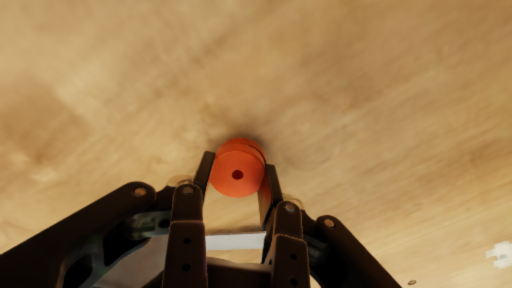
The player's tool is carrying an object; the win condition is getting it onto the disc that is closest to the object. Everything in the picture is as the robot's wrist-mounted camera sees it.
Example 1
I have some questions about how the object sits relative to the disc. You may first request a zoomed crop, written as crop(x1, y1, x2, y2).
crop(180, 100, 290, 210)
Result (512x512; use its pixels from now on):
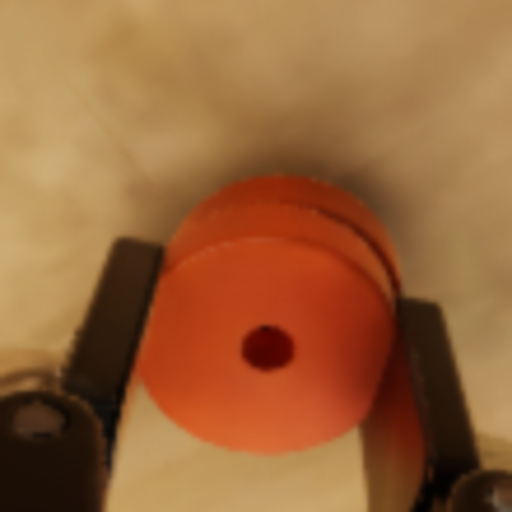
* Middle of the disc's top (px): [280, 312]
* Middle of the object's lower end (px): [269, 312]
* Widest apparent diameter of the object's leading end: 252 px
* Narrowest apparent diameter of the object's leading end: 211 px
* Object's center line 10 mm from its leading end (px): [266, 352]
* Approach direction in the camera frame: [-0.03, -0.47, 0.88]
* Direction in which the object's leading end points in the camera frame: [-0.04, -0.45, 0.89]
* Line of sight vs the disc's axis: 34°
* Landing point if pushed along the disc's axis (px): [270, 302]
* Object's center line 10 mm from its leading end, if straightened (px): [265, 353]
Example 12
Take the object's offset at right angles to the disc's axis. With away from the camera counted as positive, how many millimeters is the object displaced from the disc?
-2 mm
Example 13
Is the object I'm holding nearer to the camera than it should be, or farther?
It's nearer than it should be.
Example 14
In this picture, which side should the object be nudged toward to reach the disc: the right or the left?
It should be nudged toward the right.
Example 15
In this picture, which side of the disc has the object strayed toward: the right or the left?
It has strayed toward the left.
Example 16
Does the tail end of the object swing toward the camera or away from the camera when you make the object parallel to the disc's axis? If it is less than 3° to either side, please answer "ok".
ok
